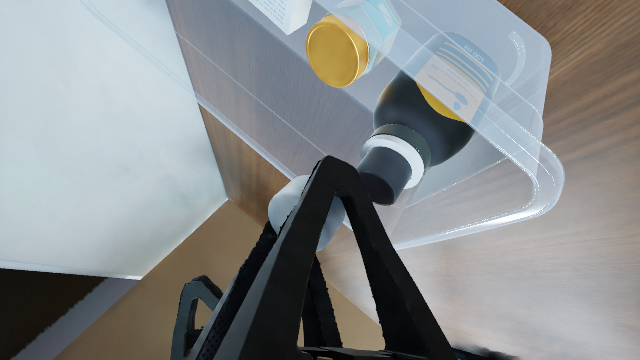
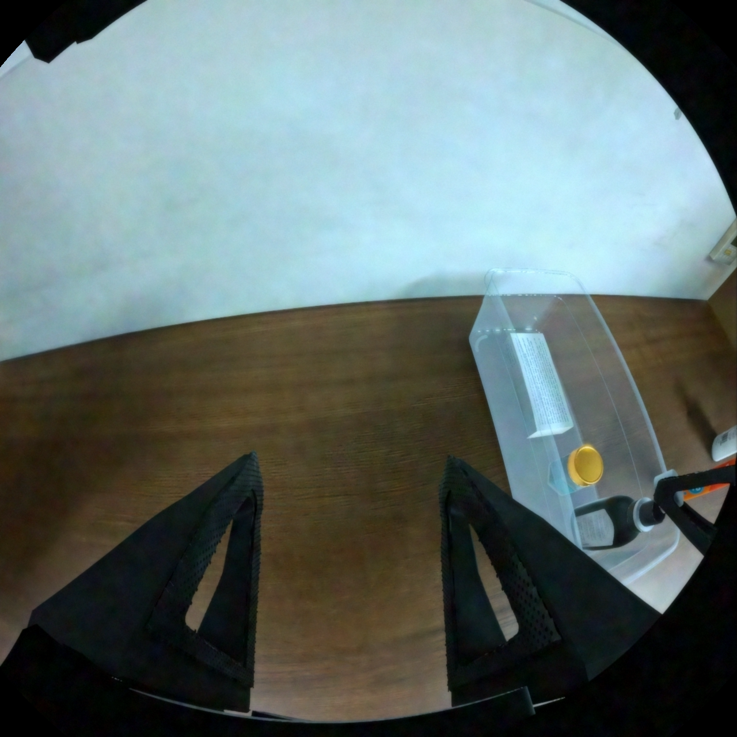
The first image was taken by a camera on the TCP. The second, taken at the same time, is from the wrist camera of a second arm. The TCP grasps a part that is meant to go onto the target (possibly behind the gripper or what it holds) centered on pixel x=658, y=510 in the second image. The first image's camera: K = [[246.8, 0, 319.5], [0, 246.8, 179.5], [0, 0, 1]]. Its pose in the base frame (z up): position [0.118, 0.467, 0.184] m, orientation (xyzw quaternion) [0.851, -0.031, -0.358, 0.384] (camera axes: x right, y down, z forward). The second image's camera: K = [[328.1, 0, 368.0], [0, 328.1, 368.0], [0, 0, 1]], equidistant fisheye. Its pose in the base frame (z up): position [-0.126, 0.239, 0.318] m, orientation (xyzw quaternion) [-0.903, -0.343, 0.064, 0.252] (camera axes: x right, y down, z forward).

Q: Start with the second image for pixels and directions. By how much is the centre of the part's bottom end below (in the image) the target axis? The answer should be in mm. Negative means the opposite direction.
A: -12

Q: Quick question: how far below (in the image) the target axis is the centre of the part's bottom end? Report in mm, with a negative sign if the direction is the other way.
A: -12

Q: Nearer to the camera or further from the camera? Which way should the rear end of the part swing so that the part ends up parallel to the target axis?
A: Nearer

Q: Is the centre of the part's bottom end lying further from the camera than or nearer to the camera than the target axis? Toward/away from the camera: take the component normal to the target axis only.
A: Nearer

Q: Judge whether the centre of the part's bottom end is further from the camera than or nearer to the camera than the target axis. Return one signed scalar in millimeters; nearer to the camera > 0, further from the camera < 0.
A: 17

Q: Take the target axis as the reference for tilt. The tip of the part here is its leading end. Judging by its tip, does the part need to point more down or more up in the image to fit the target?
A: up

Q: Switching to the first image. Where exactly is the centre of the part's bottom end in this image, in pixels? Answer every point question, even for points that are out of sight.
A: (314, 204)

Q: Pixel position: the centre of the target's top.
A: (372, 187)

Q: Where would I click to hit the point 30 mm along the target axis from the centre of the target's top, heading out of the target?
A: (333, 242)

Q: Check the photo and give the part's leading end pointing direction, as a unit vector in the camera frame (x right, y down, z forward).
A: [0.46, -0.46, 0.76]

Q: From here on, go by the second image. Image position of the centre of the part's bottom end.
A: (660, 494)

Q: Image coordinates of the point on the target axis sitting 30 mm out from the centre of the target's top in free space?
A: (685, 502)

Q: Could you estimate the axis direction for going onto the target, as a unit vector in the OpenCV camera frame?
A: [-0.06, 0.50, 0.87]

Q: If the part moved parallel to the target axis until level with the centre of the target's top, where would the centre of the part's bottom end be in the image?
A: (645, 499)

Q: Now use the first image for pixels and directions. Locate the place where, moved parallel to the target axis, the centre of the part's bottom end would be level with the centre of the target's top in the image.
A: (335, 178)
